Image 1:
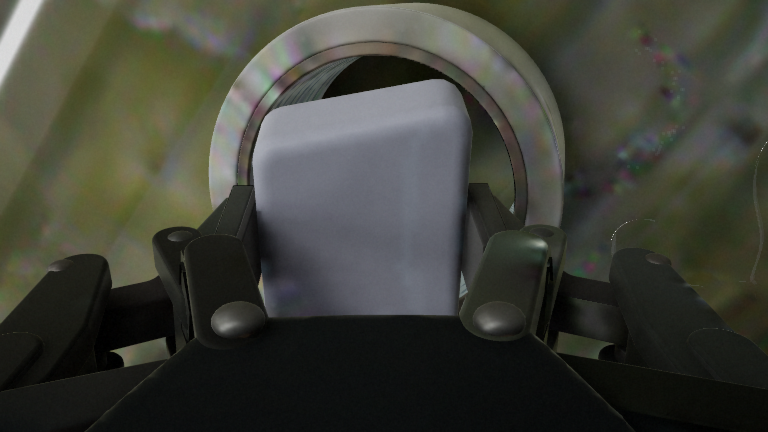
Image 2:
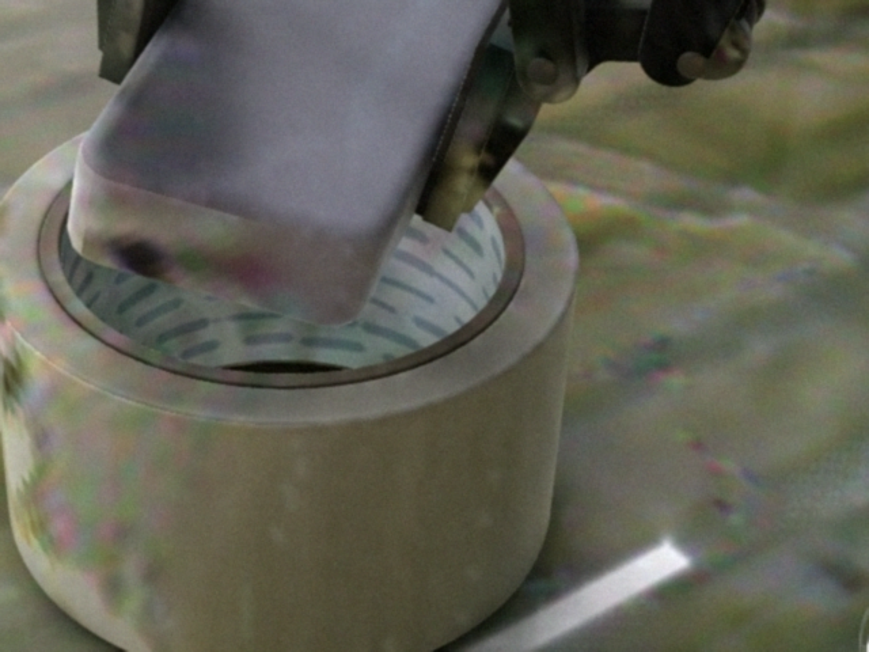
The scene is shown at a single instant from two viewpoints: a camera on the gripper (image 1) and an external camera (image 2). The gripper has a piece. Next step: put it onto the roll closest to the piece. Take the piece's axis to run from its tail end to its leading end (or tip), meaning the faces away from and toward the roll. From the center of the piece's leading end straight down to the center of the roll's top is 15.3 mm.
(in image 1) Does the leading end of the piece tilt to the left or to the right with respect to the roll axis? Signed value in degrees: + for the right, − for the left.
-15
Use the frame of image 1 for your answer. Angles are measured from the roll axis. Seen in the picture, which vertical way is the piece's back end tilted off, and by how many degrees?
Down, 13°
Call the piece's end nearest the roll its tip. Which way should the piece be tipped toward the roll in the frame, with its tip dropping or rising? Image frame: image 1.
dropping
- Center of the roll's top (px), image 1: [376, 194]
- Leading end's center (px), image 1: [362, 211]
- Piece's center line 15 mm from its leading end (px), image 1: [362, 242]
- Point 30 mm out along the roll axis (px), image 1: [346, 225]
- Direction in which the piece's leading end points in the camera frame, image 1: [-0.03, -0.49, 0.87]
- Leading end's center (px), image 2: [284, 160]
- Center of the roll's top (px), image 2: [284, 236]
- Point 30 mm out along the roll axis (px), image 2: [286, 79]
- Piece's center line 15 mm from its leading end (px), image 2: [300, 99]
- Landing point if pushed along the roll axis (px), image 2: [283, 238]
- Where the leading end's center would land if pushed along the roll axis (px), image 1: [376, 196]
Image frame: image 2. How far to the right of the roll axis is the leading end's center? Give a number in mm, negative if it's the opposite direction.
0
